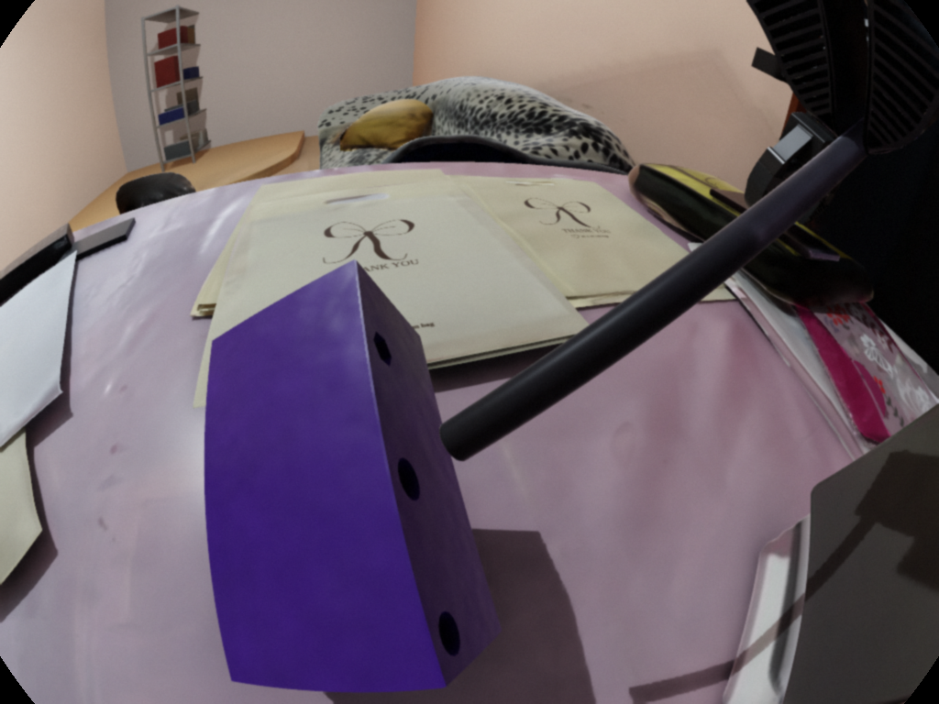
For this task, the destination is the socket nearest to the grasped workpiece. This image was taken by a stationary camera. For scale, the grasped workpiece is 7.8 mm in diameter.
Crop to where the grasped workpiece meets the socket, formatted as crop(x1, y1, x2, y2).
crop(300, 250, 680, 630)
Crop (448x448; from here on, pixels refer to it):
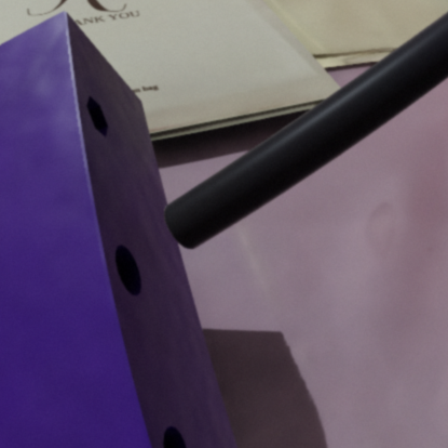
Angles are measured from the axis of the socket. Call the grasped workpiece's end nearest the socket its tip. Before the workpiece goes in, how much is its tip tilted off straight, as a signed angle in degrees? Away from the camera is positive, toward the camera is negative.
+5.4°
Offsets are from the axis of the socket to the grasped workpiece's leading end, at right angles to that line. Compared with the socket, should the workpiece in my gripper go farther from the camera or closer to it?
It should go farther from the camera.
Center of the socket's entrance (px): (128, 270)
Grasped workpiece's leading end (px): (176, 229)
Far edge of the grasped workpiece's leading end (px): (184, 226)
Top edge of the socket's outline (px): (119, 244)
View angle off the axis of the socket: 67.8°
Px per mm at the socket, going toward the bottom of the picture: 5.6
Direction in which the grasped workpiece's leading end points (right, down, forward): [-0.81, 0.56, 0.16]
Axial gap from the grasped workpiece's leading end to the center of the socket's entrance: 12.8 mm
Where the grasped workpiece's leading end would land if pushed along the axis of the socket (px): (104, 254)
